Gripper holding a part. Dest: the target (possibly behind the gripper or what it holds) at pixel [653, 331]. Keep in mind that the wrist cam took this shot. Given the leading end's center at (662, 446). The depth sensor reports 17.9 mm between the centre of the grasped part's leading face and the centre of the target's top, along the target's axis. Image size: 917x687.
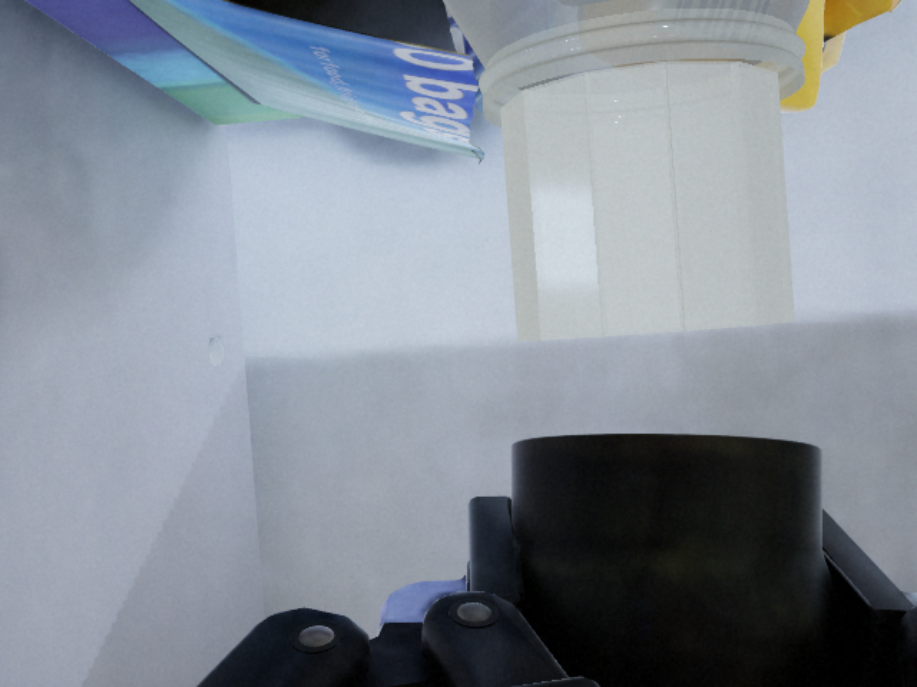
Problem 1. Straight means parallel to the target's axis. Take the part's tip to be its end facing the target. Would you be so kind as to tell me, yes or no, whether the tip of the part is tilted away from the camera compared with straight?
Yes
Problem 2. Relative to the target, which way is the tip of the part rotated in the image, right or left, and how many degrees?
Right, 3 degrees
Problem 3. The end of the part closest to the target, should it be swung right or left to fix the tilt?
It should be swung left.
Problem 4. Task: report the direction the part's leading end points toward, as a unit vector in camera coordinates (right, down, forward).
[0.02, -0.98, 0.18]
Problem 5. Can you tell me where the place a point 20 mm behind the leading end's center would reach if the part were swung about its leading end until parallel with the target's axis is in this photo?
(671, 574)
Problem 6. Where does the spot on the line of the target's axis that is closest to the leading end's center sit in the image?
(662, 447)
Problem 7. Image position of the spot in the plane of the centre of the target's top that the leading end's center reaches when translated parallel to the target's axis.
(653, 331)
